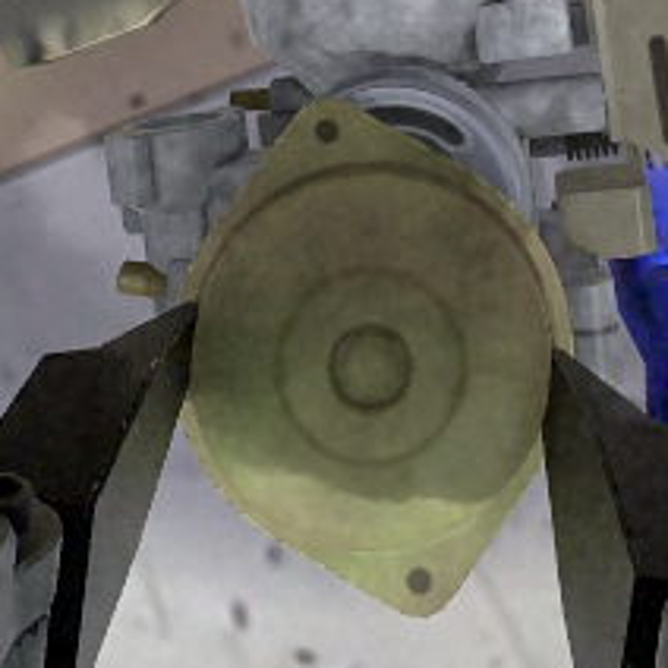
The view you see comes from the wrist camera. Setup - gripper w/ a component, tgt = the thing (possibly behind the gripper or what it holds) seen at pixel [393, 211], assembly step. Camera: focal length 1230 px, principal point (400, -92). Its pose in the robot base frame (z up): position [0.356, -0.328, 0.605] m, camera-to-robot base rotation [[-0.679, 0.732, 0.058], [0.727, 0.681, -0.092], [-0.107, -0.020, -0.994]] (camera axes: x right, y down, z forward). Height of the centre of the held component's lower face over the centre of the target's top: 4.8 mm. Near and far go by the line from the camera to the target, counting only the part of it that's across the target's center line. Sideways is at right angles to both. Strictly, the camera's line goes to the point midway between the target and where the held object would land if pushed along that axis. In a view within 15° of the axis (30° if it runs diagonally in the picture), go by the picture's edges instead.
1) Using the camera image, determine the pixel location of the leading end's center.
(372, 348)
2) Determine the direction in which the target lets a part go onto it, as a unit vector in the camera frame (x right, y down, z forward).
[0.11, 0.02, 0.99]
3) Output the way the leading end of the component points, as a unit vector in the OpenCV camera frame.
[-0.01, 0.16, 0.99]
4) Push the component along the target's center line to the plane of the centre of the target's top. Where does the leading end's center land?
(376, 336)
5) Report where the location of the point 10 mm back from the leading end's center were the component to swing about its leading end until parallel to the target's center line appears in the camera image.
(361, 375)
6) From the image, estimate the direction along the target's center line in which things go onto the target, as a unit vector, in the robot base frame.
[0.00, 0.00, -1.00]
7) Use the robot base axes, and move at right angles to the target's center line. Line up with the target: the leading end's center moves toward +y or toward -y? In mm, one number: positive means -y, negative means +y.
9.8
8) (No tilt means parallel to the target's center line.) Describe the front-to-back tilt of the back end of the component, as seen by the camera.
Leaning toward the camera
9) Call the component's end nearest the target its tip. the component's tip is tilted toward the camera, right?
no
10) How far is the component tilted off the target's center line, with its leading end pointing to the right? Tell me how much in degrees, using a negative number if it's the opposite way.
-3
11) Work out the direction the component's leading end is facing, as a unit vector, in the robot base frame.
[0.18, 0.01, -0.98]
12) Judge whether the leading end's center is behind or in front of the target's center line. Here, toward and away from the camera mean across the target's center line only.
Behind
